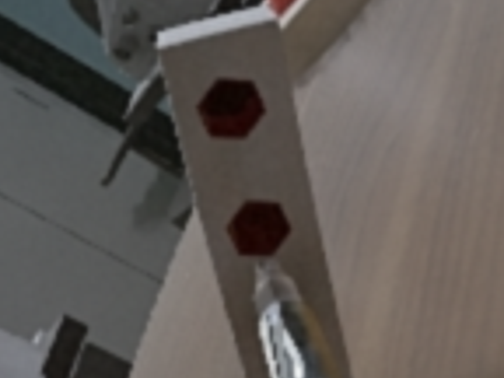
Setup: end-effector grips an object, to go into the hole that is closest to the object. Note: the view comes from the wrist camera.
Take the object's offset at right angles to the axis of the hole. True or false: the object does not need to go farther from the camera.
True
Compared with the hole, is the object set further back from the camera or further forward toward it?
Further back
